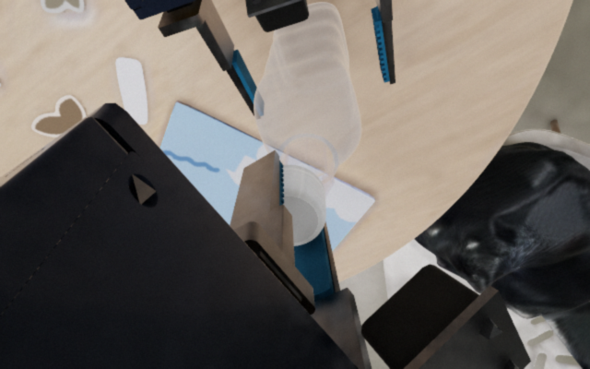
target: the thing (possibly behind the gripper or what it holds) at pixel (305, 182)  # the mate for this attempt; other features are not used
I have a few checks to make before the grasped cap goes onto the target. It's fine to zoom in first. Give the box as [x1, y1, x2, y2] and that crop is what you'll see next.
[220, 120, 360, 260]
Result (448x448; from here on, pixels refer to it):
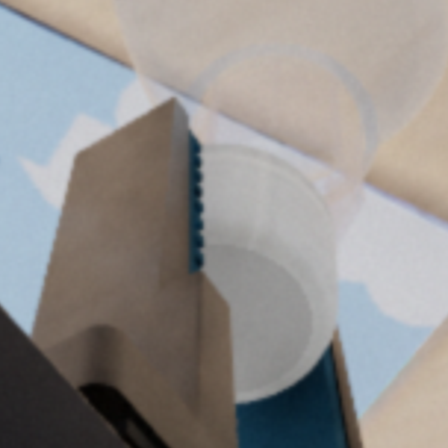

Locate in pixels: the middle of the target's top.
(272, 200)

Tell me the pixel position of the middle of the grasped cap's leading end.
(224, 229)

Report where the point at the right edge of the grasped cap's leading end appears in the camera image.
(330, 236)

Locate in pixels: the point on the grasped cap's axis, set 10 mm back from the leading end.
(220, 269)

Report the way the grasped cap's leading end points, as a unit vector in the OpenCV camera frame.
[0.05, -0.55, 0.83]

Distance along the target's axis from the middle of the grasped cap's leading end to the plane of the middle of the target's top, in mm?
4.3 mm

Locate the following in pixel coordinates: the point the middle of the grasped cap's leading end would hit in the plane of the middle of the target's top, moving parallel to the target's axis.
(226, 211)

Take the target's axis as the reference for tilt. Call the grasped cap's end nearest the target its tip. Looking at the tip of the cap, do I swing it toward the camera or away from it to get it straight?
Toward

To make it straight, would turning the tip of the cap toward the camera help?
Yes

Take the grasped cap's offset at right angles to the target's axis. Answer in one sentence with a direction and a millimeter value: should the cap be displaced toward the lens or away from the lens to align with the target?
It should be displaced 2.7 mm toward the lens.

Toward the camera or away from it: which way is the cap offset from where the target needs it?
Away
